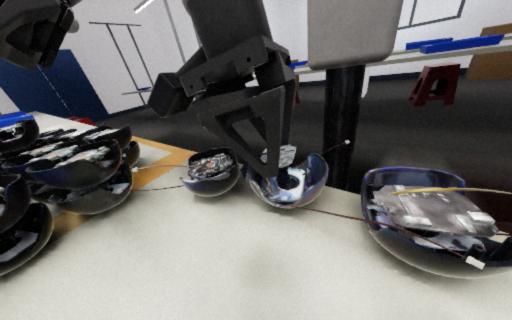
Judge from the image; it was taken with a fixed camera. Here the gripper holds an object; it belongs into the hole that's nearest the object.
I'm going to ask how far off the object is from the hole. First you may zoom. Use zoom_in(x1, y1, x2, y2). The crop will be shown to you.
zoom_in(230, 120, 330, 220)
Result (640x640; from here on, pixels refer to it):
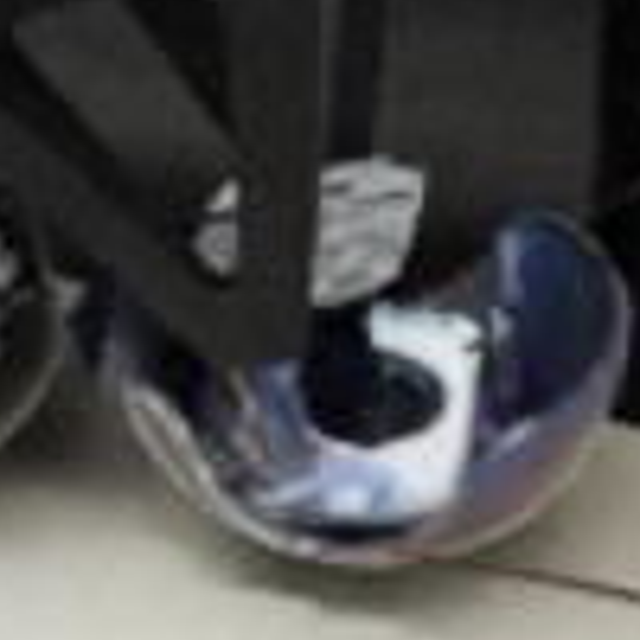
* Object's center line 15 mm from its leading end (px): (325, 321)
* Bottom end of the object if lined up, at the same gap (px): (364, 378)
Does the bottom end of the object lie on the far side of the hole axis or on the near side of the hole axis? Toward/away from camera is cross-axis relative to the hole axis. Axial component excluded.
Near side
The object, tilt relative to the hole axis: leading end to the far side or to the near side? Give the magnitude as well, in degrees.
5° to the near side
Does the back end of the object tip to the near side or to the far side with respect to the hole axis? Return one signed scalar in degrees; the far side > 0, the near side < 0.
5
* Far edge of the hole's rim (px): (362, 361)
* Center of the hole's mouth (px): (366, 401)
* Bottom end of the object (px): (346, 393)
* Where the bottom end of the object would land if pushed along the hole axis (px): (348, 416)
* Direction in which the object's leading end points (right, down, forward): [0.29, 0.87, 0.39]
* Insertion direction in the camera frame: [0.16, 0.86, 0.49]
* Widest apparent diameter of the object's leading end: 92 px
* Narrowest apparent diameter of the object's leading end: 49 px
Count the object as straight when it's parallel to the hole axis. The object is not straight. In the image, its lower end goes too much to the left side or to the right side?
right
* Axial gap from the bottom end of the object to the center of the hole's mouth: 5 mm
